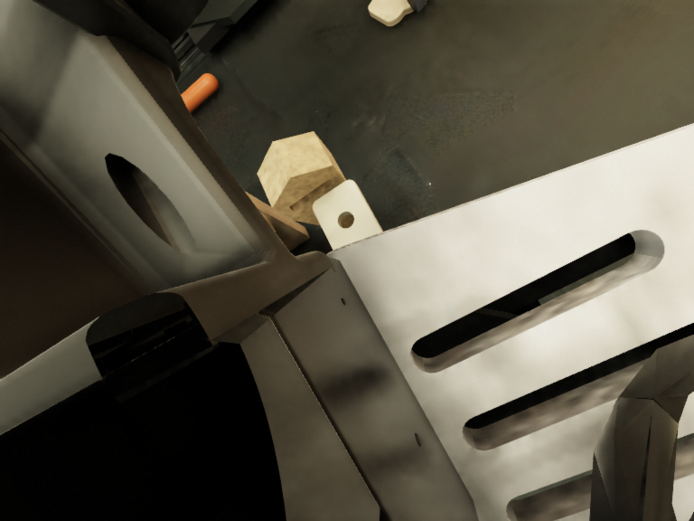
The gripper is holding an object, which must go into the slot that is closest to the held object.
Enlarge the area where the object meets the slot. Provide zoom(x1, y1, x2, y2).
zoom(270, 150, 420, 300)
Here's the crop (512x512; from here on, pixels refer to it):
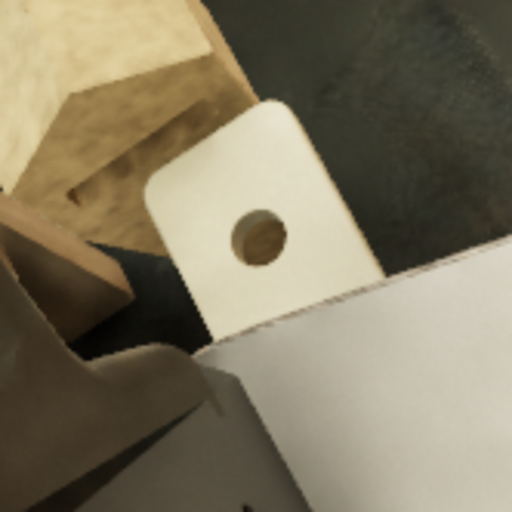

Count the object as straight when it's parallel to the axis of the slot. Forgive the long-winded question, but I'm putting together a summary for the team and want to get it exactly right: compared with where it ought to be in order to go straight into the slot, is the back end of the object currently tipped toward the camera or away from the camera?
Away

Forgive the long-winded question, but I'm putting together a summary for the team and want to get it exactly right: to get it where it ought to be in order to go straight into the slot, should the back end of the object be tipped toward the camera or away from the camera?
Toward

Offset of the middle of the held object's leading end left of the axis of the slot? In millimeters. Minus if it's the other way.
-12.2

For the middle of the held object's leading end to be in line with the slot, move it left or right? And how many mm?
Left, 12.2 mm

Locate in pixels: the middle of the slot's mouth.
(141, 154)

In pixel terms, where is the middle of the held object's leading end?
(211, 141)

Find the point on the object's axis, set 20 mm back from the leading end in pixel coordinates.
(260, 234)

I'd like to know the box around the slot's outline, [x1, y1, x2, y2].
[62, 96, 220, 208]

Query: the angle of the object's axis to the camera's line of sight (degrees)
61.8°

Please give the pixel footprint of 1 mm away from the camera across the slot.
3.2

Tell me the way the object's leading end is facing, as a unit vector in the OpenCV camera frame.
[-0.44, -0.86, 0.27]

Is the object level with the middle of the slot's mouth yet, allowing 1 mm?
No

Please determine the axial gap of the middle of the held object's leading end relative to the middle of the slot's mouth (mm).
4.7 mm

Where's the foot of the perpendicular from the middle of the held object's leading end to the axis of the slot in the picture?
(151, 174)

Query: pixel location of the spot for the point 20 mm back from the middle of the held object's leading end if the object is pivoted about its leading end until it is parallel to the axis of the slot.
(258, 230)

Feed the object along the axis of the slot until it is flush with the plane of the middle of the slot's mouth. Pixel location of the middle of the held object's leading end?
(200, 121)
